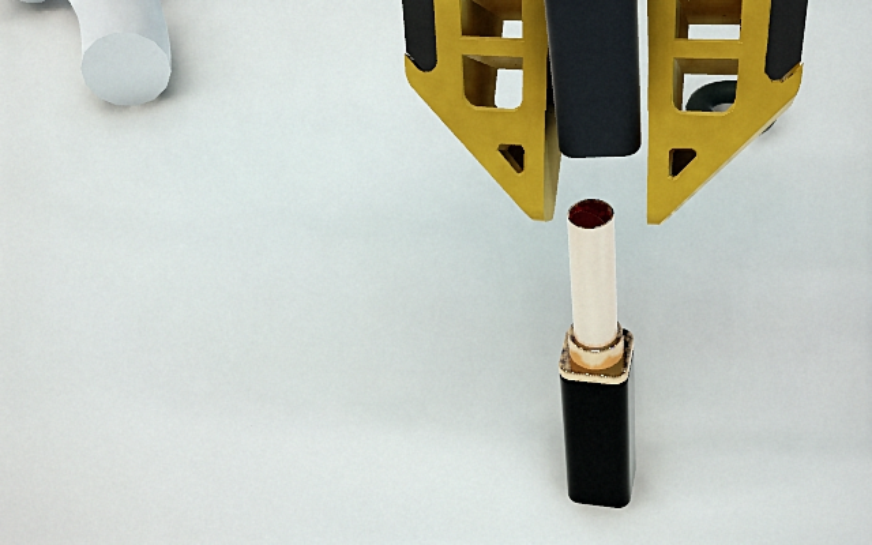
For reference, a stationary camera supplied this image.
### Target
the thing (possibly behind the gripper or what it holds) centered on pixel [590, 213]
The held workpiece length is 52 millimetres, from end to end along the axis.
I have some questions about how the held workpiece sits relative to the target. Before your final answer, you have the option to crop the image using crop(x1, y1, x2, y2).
crop(450, 0, 800, 350)
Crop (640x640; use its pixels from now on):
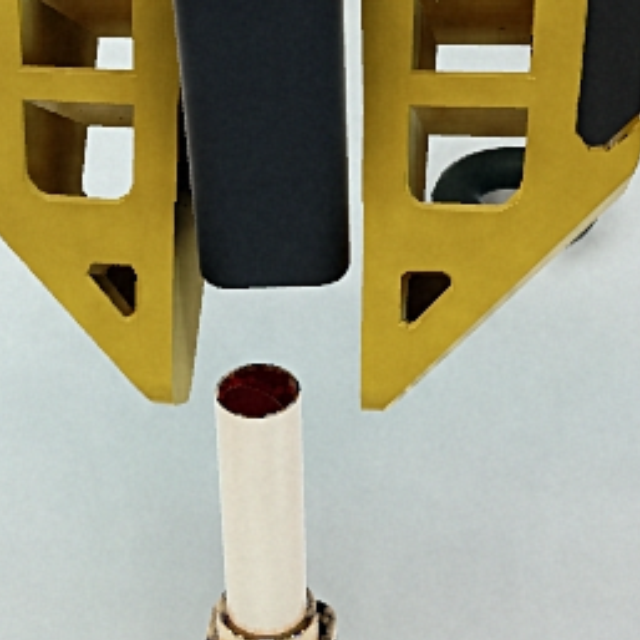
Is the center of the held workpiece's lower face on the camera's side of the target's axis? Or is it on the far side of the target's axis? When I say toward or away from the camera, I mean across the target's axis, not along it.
camera's side
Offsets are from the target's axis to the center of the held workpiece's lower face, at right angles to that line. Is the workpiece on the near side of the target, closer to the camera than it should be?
Yes
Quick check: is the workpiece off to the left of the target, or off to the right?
It's off to the right.
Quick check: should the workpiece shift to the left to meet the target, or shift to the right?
It should shift to the left.
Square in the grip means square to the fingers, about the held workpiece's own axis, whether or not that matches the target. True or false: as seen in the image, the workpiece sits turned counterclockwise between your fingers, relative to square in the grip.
True
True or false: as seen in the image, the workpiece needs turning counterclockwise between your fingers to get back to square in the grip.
False
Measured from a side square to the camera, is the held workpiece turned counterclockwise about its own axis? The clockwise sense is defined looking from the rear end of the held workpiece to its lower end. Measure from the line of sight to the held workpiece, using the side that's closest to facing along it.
no
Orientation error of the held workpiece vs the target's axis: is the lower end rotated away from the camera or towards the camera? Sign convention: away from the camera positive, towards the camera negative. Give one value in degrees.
10
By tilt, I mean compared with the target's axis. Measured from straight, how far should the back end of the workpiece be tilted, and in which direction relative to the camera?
10°, away from the camera
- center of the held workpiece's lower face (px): [274, 231]
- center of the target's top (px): [257, 390]
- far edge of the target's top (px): [256, 362]
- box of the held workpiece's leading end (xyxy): [198, 175, 350, 290]
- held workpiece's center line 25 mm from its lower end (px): [263, 45]
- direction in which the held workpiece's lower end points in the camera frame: [0.14, 0.60, 0.79]
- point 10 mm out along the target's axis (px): [254, 317]
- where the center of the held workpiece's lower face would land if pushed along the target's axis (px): [281, 409]
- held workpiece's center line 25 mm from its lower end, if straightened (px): [267, 16]
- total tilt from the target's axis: 10°
